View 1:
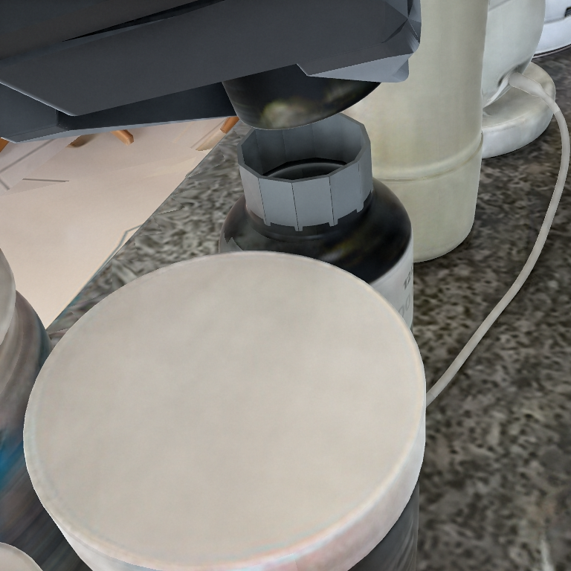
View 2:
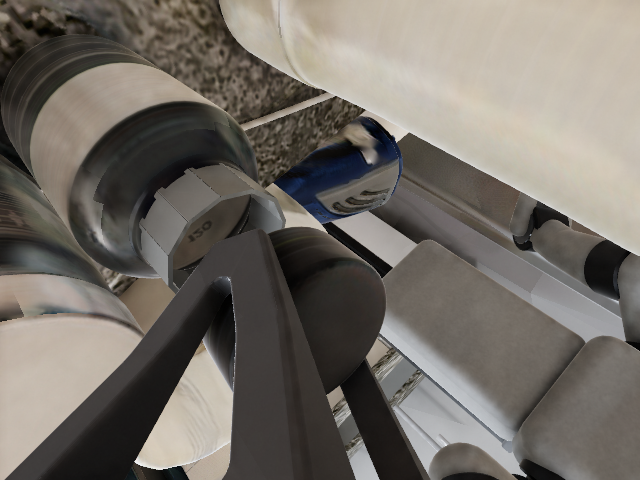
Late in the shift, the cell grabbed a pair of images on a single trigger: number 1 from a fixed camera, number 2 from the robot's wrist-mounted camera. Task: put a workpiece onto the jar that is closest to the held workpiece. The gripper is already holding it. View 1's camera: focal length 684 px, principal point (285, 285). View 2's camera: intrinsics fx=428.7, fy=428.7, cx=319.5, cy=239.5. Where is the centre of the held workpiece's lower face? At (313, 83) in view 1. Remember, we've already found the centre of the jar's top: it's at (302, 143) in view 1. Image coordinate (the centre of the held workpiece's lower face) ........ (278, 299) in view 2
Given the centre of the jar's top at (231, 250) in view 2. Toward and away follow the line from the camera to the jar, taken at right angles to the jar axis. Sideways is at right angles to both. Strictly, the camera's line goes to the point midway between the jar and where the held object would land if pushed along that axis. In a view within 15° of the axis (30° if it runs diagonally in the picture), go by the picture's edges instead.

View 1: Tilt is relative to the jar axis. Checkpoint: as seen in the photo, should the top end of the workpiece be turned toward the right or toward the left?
right
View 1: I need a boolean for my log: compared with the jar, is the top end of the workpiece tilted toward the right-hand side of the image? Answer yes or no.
no
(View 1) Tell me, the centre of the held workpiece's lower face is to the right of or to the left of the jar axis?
Right
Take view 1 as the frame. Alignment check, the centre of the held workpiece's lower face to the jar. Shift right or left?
Left
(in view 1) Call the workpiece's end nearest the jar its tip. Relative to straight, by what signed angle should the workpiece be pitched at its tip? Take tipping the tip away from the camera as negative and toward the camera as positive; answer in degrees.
-1.5°
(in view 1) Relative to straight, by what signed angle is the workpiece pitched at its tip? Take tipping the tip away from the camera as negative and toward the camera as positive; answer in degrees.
+1.5°
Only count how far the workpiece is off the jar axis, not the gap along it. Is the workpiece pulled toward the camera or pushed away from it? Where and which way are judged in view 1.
pulled
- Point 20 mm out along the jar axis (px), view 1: (294, 82)
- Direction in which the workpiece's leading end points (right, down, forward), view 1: [0.35, 0.70, 0.62]
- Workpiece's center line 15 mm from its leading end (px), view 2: (306, 330)
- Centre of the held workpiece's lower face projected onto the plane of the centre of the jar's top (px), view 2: (239, 260)
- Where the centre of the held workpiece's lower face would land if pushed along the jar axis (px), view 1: (320, 145)
